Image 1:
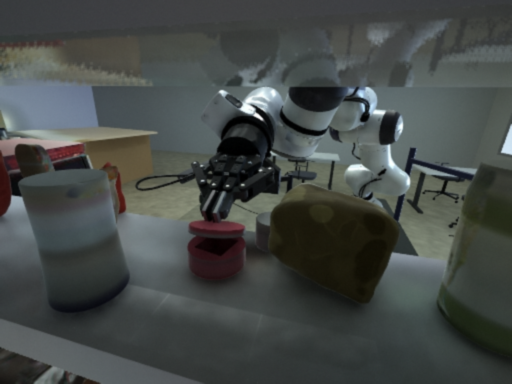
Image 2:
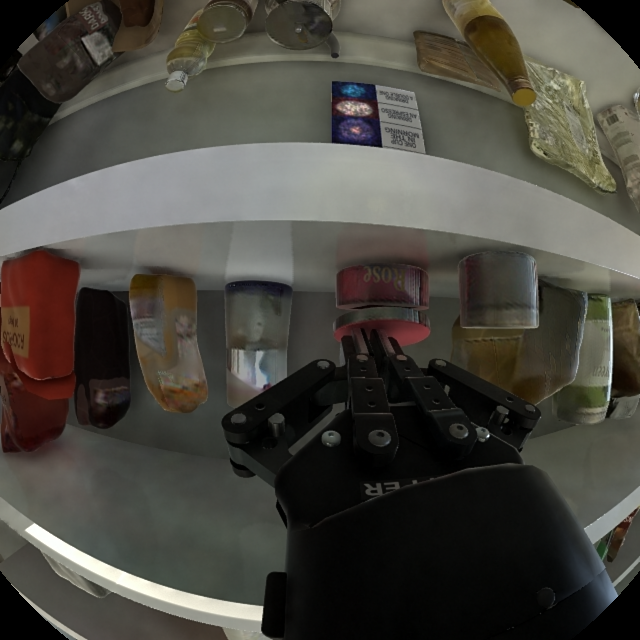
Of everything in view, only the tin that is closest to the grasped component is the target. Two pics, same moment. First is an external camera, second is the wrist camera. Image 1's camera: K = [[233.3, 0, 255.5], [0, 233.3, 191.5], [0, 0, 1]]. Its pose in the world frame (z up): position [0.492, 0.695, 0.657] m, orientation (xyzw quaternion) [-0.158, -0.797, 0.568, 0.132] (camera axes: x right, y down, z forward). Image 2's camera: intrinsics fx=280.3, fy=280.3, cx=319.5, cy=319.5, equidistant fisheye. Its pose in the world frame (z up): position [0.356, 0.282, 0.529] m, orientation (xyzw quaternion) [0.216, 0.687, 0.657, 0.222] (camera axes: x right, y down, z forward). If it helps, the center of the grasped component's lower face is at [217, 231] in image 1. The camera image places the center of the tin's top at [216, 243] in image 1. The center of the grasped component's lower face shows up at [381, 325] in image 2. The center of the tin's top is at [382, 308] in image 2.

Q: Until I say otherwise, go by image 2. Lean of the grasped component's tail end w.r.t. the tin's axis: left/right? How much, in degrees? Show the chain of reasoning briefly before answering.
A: Leading end at [381, 325]
10 mm back along its center line: [382, 339]
If it were straight, that would be at [381, 340]
The difference has a component of 0.8 px right
At about 1.48 px/mm, that's 0.8 / 1.48 = 0.5 mm
Its tail end leans asin(0.5 / 10) = 3° that way, so its leading end points left
Answer: 3° right

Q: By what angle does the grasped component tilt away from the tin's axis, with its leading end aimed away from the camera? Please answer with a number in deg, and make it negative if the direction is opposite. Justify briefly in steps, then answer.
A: If it were straight, the grasped component would be seen about 89° from end-on
It's seen about 71° from end-on
Its tail end leans 89 - 71 = 18° closer to the camera, so its leading end points farther from the camera
Answer: +18

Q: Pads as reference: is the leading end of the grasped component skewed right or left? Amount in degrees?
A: Unclear from this view: somewhere between 46° left and 13° right. I'd look again from closer, or from another side.
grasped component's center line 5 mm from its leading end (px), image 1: [217, 227]
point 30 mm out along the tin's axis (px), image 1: [216, 220]
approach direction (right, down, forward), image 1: [-0.03, 0.95, 0.32]
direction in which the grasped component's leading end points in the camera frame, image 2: [0.03, -0.94, 0.34]
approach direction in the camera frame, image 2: [0.02, -1.00, 0.04]
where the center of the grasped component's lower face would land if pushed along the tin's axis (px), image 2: [381, 307]
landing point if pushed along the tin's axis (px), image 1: [217, 240]
